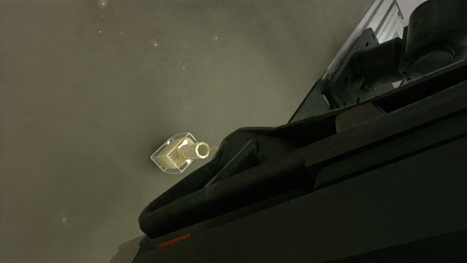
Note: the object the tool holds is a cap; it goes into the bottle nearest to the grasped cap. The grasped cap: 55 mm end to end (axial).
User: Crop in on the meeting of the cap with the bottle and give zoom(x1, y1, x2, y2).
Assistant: zoom(160, 80, 260, 180)
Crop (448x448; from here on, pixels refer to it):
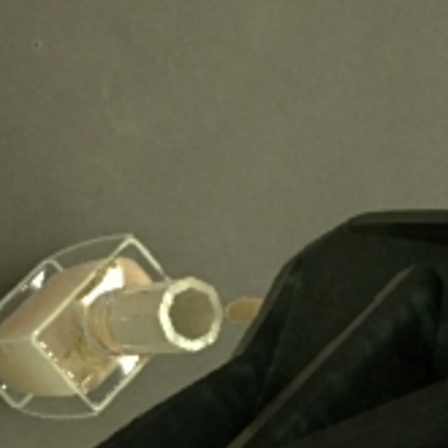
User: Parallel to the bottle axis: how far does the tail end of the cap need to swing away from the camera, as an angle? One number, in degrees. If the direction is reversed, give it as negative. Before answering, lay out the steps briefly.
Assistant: Leading end at (231, 309)
10 mm back along its center line: (264, 311)
If it were straight, that would be at (267, 305)
The difference has a component of 3.4 px closer to the camera
At about 5.74 px/mm, that's 3.4 / 5.74 = 0.6 mm
Its tail end leans asin(0.6 / 10) = 3° that way, so its leading end points farther from the camera
Answer: 3
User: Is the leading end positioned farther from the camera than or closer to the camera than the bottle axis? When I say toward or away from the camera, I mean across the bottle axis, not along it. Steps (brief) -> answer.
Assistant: Leading end at (231, 309), bottle at (191, 313)
Gap along the axis ≈ 2.0 mm
Pushed straight in, it lands at (224, 310)
Its miss has a component of 33.4 px farther from the camera
Scale that way ≈ 5.67 px/mm
Offset = 33.4 / 5.67 = 5.9 mm
Answer: Farther
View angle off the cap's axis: 28 degrees
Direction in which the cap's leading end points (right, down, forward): [-0.55, 0.02, 0.84]
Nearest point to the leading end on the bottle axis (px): (198, 313)
